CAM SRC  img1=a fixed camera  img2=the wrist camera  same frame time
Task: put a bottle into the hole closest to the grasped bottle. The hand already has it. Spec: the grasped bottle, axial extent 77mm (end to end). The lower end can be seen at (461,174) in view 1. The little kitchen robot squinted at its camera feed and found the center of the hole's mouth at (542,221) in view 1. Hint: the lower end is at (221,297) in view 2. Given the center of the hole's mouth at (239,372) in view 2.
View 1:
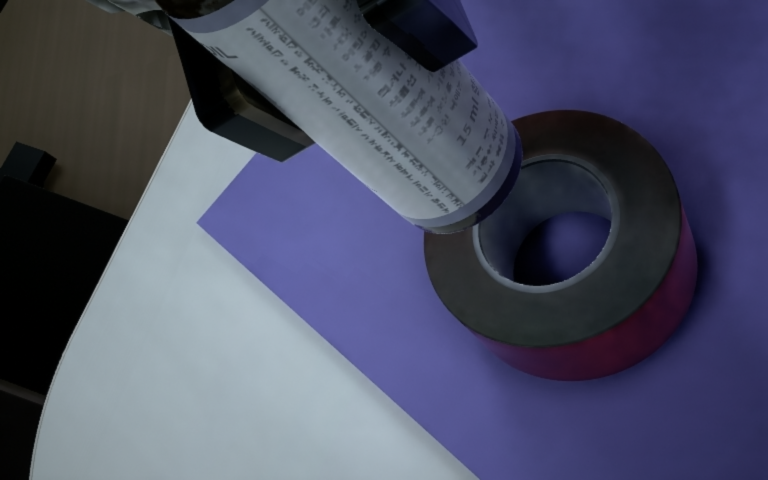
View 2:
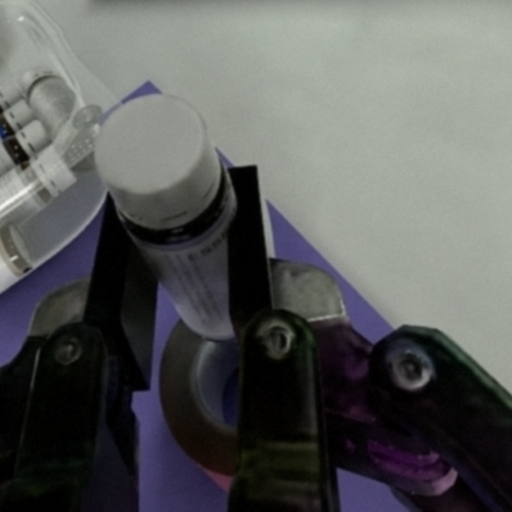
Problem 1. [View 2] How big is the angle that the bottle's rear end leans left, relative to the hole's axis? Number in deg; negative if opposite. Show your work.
Lower end at (221,297)
50 mm back along its center line: (180,209)
If it were straight, that would be at (149,189)
The difference has a component of 29.9 px right
At about 4.46 px/mm, that's 29.9 / 4.46 = 6.7 mm
Its rear end leans asin(6.7 / 50) = 8° that way, so its lower end points left
Answer: -8

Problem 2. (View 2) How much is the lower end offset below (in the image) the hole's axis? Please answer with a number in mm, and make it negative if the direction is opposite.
-4.6

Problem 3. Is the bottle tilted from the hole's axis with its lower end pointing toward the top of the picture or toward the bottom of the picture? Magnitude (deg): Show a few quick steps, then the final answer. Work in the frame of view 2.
Lower end at (221,297)
50 mm back along its center line: (180,209)
If it were straight, that would be at (149,189)
The difference has a component of 24.9 px toward the bottom of the picture
At about 3.91 px/mm, that's 24.9 / 3.91 = 6.4 mm
Its rear end leans asin(6.4 / 50) = 7° that way, so its lower end points toward the top of the picture
Answer: Up, 7°
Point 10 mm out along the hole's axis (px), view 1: (529,199)
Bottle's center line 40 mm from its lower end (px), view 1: (319,31)
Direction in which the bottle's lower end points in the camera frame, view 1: [0.54, 0.43, 0.72]
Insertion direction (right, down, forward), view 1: [0.39, 0.39, 0.83]
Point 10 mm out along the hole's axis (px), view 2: (228,358)
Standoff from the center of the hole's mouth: 35.0 mm
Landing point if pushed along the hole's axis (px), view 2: (258,352)
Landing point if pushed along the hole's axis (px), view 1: (519,254)
